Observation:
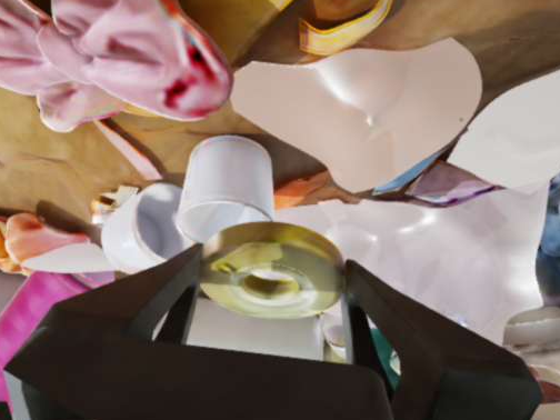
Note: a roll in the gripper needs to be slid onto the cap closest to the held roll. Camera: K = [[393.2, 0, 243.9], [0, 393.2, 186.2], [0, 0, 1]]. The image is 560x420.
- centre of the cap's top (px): (225,228)
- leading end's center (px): (271,265)
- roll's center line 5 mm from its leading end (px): (271,275)
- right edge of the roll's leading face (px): (343,272)
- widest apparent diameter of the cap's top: 100 px
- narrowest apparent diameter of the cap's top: 48 px
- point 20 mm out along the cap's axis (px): (222,271)
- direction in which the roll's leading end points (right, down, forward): [0.11, -0.73, 0.68]
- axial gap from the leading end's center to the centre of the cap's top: 18 mm
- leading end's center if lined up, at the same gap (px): (222,265)
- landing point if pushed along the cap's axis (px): (271,226)

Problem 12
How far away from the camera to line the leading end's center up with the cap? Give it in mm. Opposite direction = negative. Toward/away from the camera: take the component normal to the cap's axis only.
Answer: +3

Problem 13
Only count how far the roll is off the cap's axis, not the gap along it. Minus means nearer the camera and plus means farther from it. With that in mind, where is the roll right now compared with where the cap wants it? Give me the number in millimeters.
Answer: -3 mm

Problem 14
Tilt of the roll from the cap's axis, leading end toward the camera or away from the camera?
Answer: away

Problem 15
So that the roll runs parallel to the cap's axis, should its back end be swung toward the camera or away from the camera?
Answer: away

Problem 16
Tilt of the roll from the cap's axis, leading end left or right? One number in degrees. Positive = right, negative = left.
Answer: +4
